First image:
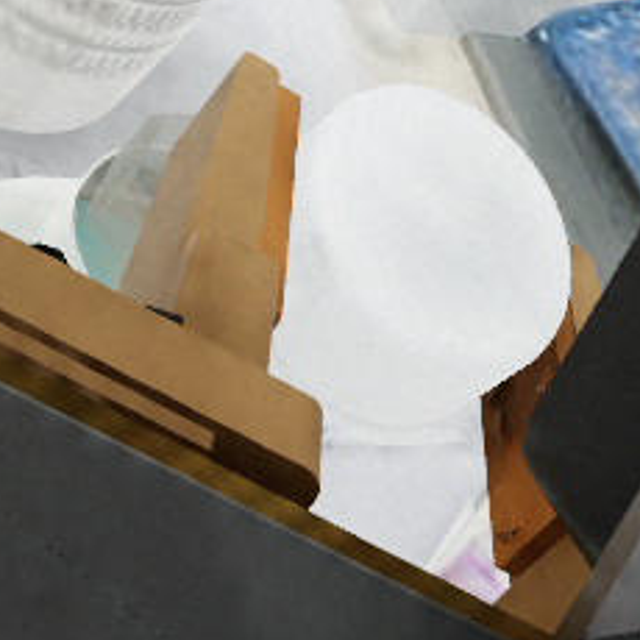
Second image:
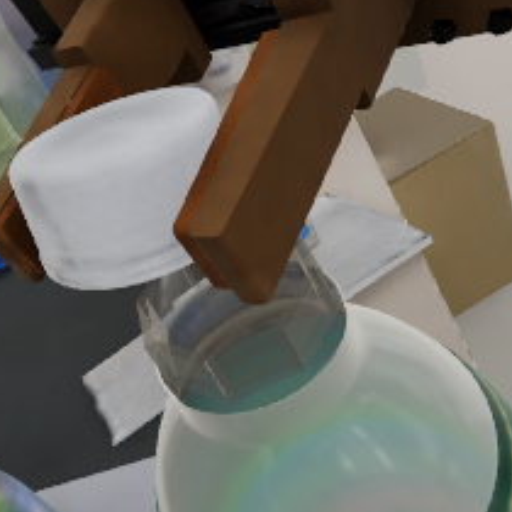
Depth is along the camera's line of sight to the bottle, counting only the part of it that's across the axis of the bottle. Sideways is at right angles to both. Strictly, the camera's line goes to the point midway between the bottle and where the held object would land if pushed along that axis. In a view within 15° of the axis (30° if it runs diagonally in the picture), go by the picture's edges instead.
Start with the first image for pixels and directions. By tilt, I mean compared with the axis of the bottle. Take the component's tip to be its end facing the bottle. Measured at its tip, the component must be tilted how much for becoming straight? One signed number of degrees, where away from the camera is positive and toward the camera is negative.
-11°

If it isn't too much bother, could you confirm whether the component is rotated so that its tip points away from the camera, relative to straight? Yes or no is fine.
Yes

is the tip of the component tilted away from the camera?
yes

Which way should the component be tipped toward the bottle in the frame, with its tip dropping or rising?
dropping

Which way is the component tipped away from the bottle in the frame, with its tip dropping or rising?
rising

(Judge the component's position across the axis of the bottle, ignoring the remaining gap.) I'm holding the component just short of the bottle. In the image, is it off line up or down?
down

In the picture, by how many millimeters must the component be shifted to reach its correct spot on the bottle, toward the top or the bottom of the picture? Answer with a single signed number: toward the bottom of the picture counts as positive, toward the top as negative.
-15 mm
